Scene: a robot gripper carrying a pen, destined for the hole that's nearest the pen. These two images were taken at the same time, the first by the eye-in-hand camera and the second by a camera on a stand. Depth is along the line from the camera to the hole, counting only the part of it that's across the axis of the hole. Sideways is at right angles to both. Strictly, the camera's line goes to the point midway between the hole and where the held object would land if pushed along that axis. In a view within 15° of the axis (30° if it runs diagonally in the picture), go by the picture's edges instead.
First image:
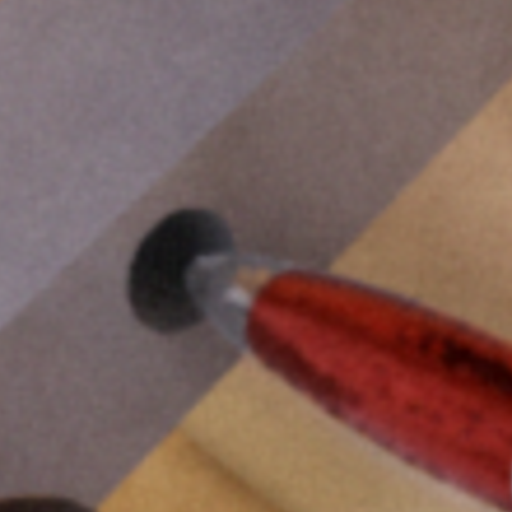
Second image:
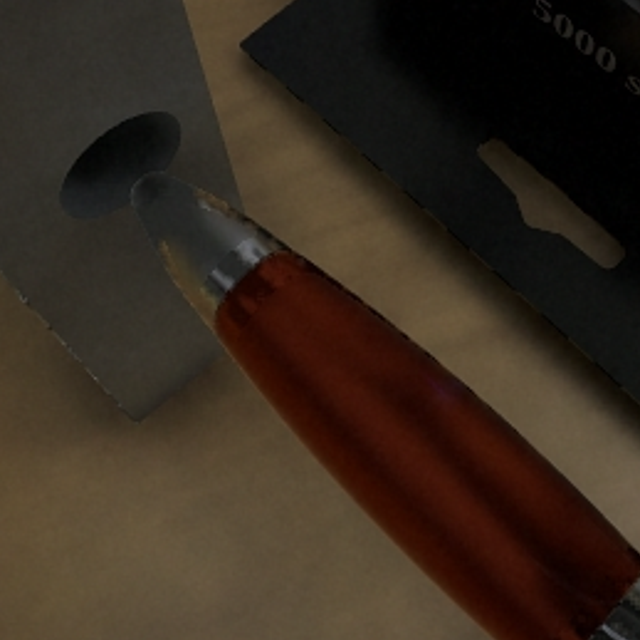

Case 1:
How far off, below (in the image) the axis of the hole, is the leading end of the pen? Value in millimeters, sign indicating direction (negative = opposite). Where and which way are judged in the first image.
-0.5
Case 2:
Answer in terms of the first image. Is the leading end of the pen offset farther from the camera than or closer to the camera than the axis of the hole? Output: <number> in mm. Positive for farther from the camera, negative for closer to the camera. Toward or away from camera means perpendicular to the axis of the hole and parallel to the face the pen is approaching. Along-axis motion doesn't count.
-0.2
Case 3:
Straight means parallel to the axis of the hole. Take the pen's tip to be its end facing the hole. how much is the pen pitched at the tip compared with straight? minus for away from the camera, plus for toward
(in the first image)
-5°
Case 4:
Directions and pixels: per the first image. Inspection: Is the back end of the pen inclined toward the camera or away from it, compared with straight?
The back end is inclined 5° toward the camera.
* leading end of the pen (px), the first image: [200, 273]
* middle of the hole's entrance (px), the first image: [183, 270]
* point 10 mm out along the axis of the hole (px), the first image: [244, 300]
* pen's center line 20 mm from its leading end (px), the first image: [319, 333]
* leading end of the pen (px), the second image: [144, 185]
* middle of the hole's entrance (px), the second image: [122, 166]
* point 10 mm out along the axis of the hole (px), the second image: [188, 242]
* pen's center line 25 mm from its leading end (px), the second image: [336, 370]
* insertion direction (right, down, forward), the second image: [-0.67, -0.67, 0.33]
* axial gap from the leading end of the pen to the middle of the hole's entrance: 2.7 mm
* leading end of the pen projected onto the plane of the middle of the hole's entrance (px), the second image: [127, 165]
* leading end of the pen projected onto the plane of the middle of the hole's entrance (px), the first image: [183, 265]
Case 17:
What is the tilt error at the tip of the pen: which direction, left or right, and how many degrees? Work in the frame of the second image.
Left, 4°
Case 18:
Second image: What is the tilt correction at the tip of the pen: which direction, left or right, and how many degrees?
Right, 4°
